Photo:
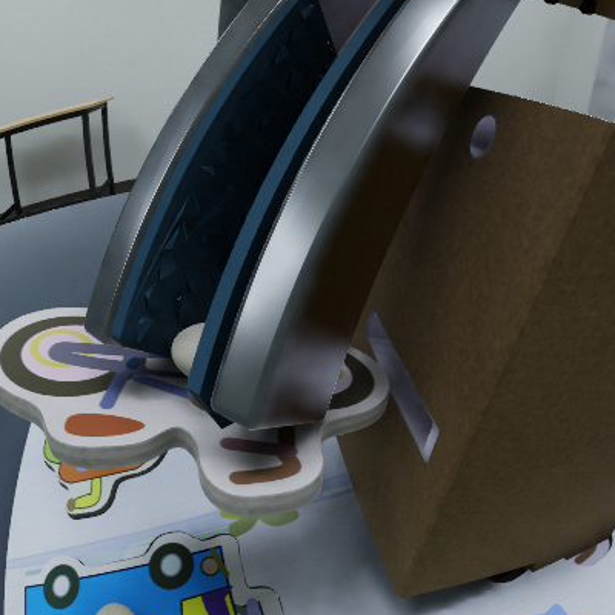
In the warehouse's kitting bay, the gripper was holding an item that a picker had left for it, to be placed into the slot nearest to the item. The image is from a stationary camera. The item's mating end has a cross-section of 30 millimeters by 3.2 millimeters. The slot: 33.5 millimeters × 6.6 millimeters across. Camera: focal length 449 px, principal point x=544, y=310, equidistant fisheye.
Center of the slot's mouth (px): x=394, y=373
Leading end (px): x=384, y=379
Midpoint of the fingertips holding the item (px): x=200, y=373
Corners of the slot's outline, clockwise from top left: x=375, y=310, x=433, y=423, x=422, y=453, x=367, y=337
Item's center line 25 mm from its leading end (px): x=246, y=370
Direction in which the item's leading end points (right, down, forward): [0.75, 0.11, 0.65]
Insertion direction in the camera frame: [0.74, 0.11, 0.66]
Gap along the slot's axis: 1.3 mm
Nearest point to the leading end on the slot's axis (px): x=387, y=373
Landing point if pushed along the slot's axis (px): x=391, y=380
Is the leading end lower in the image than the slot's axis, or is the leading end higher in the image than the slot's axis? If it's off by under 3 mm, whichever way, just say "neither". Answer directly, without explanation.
neither
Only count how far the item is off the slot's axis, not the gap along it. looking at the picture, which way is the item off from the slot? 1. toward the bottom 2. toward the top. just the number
1
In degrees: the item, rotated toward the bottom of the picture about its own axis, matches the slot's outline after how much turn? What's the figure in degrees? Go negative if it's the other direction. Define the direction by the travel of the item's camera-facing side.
9.4
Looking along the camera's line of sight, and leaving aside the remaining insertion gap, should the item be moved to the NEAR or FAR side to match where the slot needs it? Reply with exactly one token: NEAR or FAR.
NEAR
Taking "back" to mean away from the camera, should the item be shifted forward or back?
forward
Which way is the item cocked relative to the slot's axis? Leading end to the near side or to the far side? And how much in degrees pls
Near side, 1.1°
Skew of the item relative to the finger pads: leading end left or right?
Right
